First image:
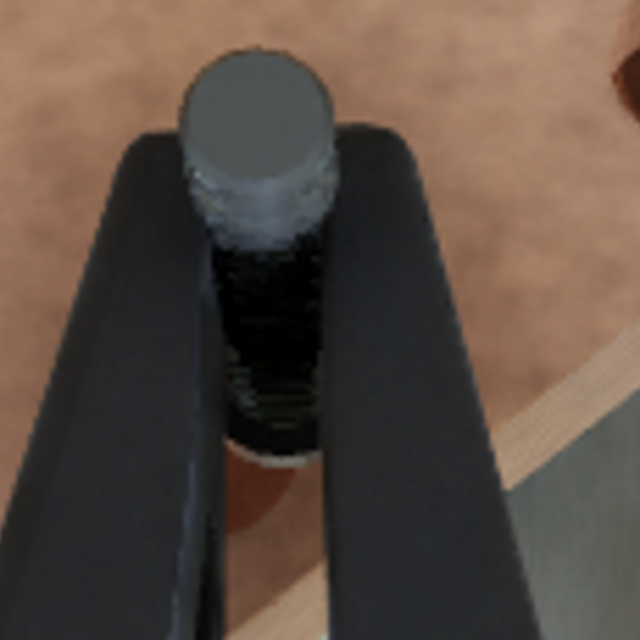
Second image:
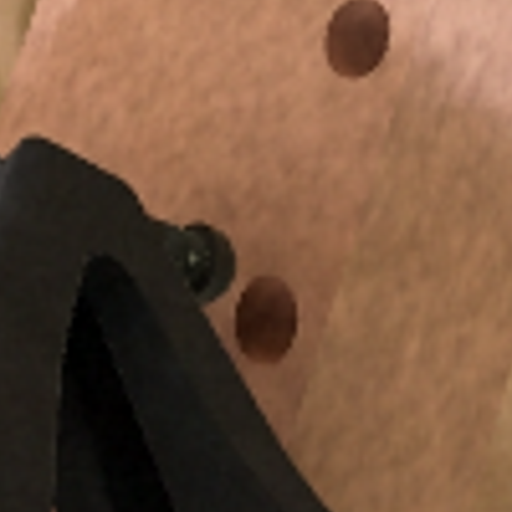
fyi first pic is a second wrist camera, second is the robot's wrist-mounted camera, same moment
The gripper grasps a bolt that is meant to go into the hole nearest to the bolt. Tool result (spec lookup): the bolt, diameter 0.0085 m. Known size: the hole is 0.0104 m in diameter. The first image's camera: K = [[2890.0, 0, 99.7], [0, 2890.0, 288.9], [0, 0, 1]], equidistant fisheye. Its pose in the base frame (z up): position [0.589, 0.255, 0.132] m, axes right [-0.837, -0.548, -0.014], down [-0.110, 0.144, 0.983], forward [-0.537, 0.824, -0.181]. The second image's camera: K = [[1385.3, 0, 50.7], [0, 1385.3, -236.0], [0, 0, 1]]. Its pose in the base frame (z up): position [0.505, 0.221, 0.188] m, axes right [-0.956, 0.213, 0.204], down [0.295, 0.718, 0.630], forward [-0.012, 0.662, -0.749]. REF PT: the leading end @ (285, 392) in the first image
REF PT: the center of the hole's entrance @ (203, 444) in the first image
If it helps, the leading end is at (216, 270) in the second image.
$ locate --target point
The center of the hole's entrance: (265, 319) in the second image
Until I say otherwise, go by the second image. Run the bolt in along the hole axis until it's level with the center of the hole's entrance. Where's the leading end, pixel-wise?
(292, 287)
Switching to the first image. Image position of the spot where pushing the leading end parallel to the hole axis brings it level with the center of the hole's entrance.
(301, 425)
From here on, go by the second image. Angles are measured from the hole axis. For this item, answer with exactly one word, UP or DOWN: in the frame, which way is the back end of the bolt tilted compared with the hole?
UP
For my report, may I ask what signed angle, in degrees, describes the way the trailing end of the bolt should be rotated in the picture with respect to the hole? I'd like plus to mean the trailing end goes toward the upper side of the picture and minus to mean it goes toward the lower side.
-6°
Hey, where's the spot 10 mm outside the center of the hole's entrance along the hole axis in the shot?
(204, 306)
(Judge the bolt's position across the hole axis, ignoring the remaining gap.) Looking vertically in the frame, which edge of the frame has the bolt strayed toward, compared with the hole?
The top edge
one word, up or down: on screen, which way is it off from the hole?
up
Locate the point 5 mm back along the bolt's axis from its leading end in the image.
(184, 257)
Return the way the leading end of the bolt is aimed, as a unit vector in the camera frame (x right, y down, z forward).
[0.78, 0.44, 0.45]
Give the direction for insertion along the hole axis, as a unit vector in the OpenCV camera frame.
[0.79, 0.35, 0.51]
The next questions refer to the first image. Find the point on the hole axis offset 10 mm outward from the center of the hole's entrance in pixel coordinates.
(184, 419)
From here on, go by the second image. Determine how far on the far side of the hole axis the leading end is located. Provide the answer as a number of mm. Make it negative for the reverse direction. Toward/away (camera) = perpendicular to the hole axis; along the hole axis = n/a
-4
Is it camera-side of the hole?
Yes.
